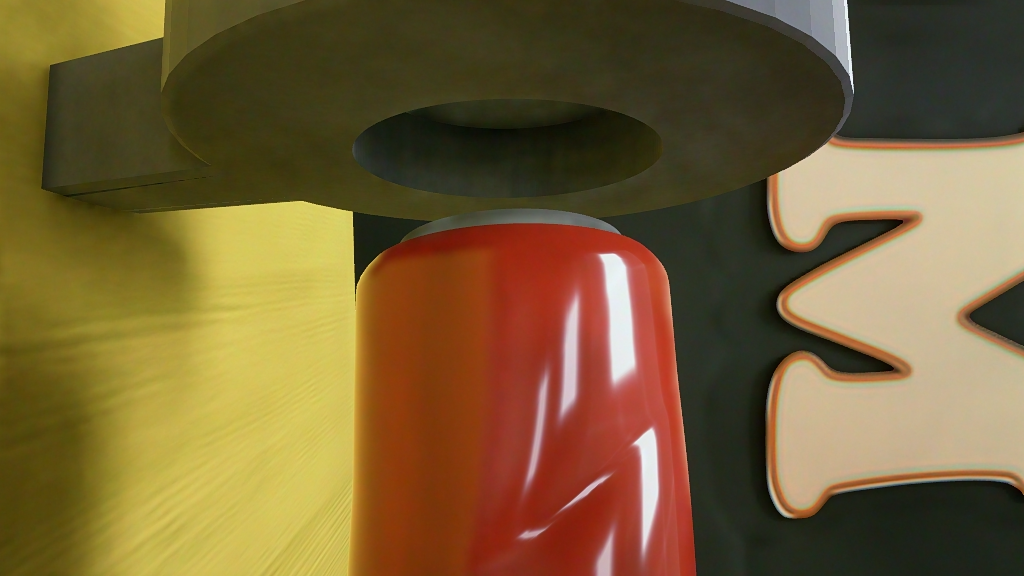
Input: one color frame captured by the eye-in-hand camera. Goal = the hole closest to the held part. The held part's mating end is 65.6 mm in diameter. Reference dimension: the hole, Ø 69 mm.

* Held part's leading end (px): (511, 246)
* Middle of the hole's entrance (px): (508, 159)
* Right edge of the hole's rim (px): (659, 158)
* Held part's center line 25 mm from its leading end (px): (514, 360)
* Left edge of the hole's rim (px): (356, 161)
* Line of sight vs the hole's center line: 72.3 degrees
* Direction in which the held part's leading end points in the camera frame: [-0.02, -0.97, 0.25]
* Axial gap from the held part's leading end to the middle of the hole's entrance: 21 mm
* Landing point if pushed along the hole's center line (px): (510, 155)
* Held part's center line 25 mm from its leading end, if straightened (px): (513, 361)
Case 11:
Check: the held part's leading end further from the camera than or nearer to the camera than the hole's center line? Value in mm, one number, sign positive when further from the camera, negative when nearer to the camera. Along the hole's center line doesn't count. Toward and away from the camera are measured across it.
-3
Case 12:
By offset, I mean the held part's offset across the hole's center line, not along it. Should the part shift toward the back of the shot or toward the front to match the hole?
Toward the back
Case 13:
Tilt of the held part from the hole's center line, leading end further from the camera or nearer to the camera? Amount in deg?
Further, 8.2 degrees
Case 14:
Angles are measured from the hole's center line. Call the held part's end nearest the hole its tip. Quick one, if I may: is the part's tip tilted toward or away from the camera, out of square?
Away
